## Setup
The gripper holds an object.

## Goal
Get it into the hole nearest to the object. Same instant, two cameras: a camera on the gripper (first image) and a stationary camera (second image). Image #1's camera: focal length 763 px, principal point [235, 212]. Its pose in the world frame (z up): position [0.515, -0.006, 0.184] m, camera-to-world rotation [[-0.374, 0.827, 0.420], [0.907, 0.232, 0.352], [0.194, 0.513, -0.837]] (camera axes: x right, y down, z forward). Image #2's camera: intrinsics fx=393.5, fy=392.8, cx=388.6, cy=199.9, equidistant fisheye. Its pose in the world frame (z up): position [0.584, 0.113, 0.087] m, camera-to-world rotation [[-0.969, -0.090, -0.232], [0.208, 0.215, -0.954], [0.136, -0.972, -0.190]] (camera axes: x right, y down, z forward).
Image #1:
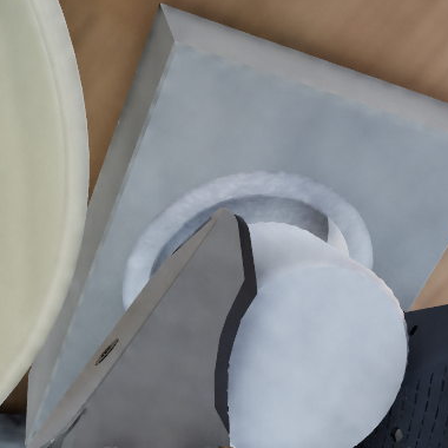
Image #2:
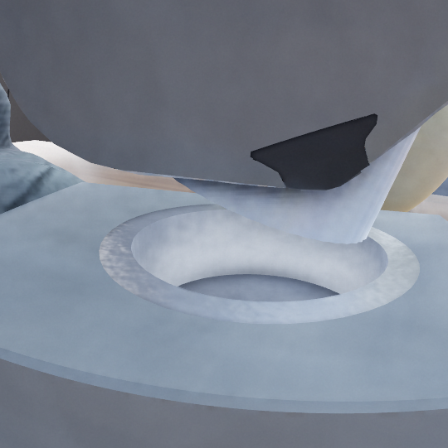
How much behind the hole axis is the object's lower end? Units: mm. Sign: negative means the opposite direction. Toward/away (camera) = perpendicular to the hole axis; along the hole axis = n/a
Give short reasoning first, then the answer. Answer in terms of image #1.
Image #1: leading end at [260, 316], hole at [251, 283]
Image #2: leading end at [258, 183], hole at [260, 242]
Let g be the gap along the axis, d the offset away from image #1's camera, and s the offset to the right in image #1
s ≈ -0.4 mm
In image #1 it looks 6.4 mm out along the axis: 0.62 g + 0.78 d = 6.4
In image #2 it looks 8.8 mm out along the axis: 0.95 g - 0.18 d - 0.27 s = 8.8
Solving: g = 9.3 mm, d = 0.8 mm
Answer: 0.8
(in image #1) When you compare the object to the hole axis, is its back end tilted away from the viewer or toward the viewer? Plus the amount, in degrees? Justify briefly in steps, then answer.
Leading end at [260, 316]
20 mm back along its center line: [301, 359]
If it were straight, that would be at [287, 392]
The difference has a component of 21.1 px toward the viewer
At about 4.33 px/mm, that's 21.1 / 4.33 = 4.9 mm
Its back end leans asin(4.9 / 20) = 14° that way, so its leading end points away from the viewer
Answer: Toward, 14°
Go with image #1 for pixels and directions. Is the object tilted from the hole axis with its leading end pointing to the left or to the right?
Left
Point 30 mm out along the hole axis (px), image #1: [289, 391]
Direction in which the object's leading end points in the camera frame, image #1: [-0.31, -0.23, 0.92]
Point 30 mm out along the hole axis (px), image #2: [279, 47]
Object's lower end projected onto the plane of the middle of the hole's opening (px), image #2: [255, 241]
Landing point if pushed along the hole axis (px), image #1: [250, 287]
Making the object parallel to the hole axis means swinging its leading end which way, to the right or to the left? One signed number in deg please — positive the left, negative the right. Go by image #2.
-18
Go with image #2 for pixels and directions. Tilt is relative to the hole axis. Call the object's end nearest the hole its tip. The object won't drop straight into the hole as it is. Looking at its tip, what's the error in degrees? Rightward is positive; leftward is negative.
-18°
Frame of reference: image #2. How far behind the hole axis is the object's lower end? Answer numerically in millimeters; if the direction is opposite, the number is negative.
-0.1
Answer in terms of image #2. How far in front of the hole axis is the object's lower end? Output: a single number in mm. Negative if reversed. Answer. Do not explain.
0.1
